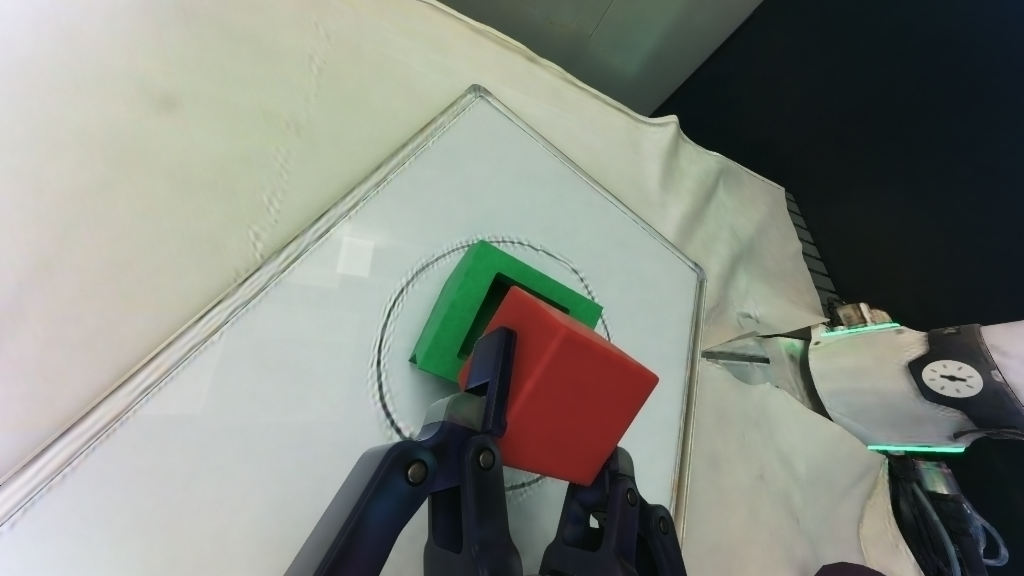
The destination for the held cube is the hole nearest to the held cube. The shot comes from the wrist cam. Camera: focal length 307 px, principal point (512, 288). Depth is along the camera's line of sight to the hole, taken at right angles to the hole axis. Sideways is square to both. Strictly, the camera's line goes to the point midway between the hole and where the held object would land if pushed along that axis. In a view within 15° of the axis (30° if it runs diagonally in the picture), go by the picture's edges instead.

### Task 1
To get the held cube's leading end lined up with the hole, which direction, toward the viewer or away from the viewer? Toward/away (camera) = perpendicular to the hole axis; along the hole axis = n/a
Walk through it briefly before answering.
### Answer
Leading end at (525, 350), hole at (516, 332)
Gap along the axis ≈ 25.4 mm
Pushed straight in, it lands at (509, 341)
Its miss has a component of 2.8 px toward the viewer
Scale that way ≈ 1.64 px/mm
Offset = 2.8 / 1.64 = 1.7 mm
Final answer: Away
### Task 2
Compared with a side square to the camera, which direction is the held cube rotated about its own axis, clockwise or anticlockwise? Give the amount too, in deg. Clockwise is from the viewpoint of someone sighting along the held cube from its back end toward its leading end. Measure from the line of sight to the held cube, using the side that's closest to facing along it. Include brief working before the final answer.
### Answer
Across its leading end, its midline runs from (499, 392) to (552, 306)
Square to the camera, that would run from (485, 383) to (565, 318)
So it's rolled about 23° anticlockwise
Final answer: Anticlockwise, 23°
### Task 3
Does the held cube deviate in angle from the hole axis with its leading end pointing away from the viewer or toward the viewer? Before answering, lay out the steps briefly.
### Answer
Leading end at (525, 350)
50 mm back along its center line: (579, 417)
If it were straight, that would be at (580, 379)
The difference has a component of 17.0 px away from the viewer
At about 2.53 px/mm, that's 17.0 / 2.53 = 6.7 mm
Its back end leans asin(6.7 / 50) = 8° that way, so its leading end points toward the viewer
Final answer: Toward
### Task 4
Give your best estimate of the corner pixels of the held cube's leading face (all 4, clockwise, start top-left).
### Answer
(511, 283), (588, 326), (537, 406), (455, 376)
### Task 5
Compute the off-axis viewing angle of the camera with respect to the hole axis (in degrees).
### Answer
21°
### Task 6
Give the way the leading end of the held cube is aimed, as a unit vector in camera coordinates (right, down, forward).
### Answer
[-0.32, -0.27, 0.91]
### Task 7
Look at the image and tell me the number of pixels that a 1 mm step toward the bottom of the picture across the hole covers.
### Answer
1.8
